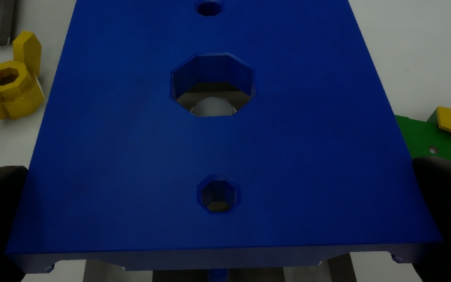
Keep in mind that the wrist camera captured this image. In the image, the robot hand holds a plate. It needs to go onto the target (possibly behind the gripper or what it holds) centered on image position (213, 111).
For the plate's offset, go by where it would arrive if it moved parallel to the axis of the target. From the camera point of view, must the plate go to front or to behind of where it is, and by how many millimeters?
To behind, 1.9 mm
